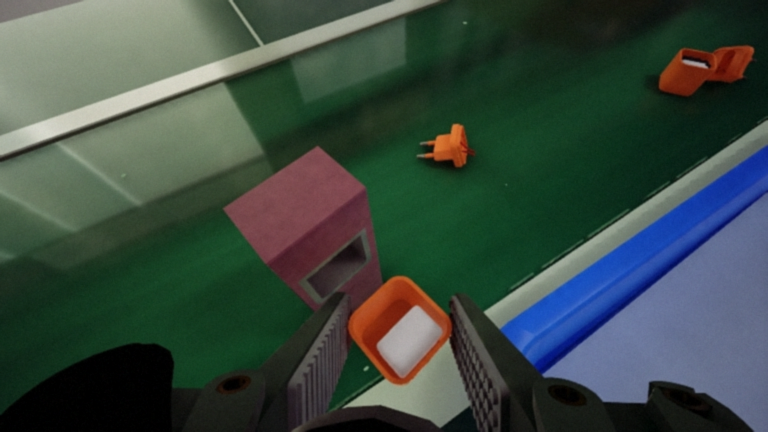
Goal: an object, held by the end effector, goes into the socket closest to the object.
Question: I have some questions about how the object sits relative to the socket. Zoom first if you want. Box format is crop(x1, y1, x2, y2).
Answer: crop(250, 172, 510, 432)
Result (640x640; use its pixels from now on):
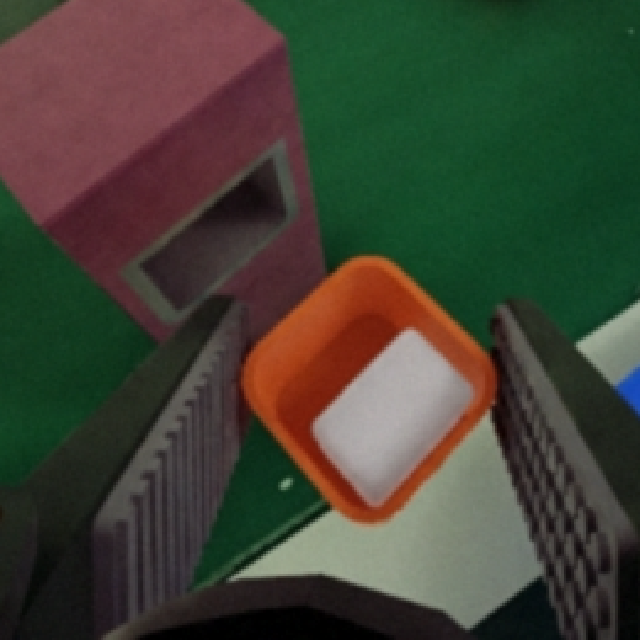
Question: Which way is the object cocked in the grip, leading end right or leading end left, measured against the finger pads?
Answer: left
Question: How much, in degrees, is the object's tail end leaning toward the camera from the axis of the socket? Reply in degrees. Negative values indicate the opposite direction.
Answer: 0
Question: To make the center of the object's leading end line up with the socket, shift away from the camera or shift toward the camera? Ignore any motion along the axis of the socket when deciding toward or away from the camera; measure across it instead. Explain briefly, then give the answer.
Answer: Leading end at (307, 328), socket at (222, 239)
Gap along the axis ≈ 29.8 mm
Pushed straight in, it lands at (210, 222)
Its miss has a component of 21.2 px toward the camera
Scale that way ≈ 1.93 px/mm
Offset = 21.2 / 1.93 = 11.0 mm
Final answer: away
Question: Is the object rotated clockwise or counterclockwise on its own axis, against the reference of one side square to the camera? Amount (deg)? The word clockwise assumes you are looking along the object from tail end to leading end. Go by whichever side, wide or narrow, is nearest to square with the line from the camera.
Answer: clockwise, 6°
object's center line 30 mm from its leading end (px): (425, 456)
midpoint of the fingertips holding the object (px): (369, 363)
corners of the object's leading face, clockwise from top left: (237, 363), (358, 249), (362, 301), (263, 397)
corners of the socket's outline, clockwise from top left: (138, 265), (272, 155), (288, 218), (178, 314)
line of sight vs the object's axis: 76°
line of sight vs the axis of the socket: 67°
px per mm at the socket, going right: 4.7
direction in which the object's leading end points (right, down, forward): [-0.68, -0.61, 0.41]
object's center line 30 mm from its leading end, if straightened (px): (425, 456)
